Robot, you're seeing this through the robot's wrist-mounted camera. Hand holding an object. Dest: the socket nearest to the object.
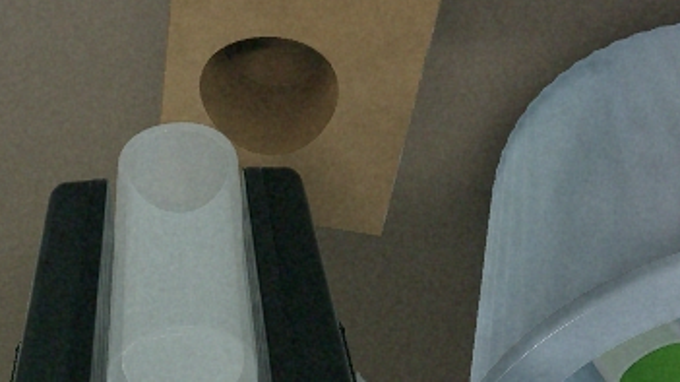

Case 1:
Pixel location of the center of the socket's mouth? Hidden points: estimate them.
(268, 96)

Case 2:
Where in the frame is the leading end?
(178, 170)

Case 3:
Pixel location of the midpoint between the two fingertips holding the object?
(181, 244)

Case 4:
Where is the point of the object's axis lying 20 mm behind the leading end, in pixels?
(181, 278)

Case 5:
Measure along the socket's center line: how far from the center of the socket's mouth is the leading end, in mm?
2.6 mm

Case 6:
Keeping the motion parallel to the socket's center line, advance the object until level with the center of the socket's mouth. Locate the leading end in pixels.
(181, 159)

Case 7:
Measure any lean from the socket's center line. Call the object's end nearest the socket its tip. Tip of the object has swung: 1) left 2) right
1

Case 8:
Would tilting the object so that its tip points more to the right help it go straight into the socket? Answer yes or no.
yes

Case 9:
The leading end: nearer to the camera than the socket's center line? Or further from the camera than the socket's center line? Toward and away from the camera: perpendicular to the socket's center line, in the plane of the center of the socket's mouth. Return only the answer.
further

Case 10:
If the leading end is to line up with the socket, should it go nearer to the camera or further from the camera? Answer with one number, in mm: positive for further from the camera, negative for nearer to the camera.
-12.4

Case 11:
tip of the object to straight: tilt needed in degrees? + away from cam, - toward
-2°

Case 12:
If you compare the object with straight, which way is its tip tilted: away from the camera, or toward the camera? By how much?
Away from the camera, 2 degrees
